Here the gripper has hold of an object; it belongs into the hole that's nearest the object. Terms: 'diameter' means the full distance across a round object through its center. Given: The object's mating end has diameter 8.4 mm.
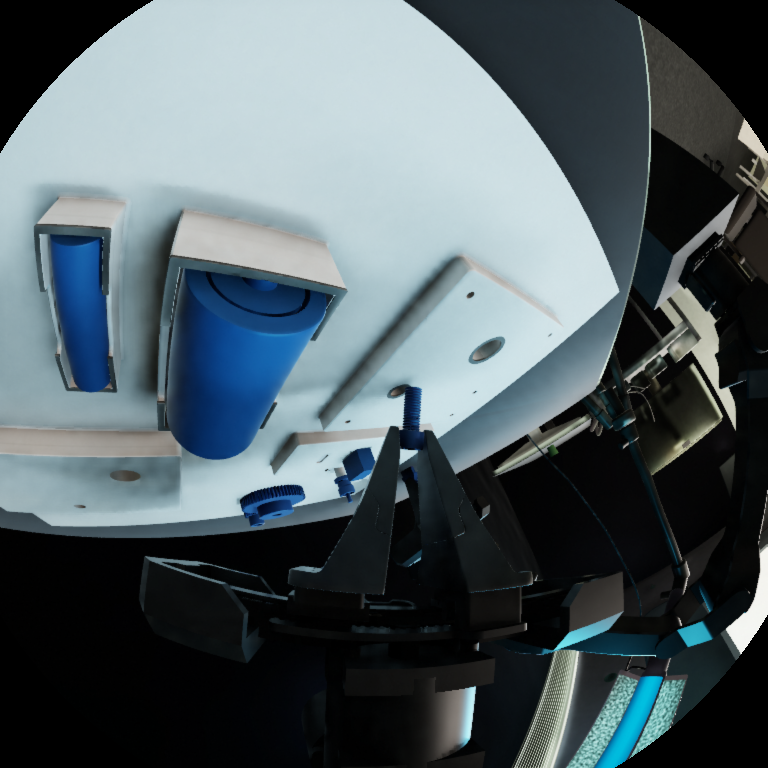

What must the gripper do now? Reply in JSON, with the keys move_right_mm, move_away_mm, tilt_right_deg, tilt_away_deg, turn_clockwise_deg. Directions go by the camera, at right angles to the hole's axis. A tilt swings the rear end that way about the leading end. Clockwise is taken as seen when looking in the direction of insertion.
{"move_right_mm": -6.9, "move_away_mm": 4.7, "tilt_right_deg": 29, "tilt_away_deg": -8, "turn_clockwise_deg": 0}
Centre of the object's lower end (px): (413, 388)
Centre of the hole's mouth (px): (399, 391)
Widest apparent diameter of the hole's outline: 18 px
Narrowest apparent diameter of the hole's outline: 7 px
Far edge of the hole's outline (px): (400, 394)
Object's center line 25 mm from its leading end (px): (409, 442)
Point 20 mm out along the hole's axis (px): (415, 427)
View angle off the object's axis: 76 deg
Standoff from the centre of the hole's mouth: 4.0 mm
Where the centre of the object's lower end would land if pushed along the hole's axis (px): (410, 381)
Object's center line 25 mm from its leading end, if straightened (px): (436, 435)
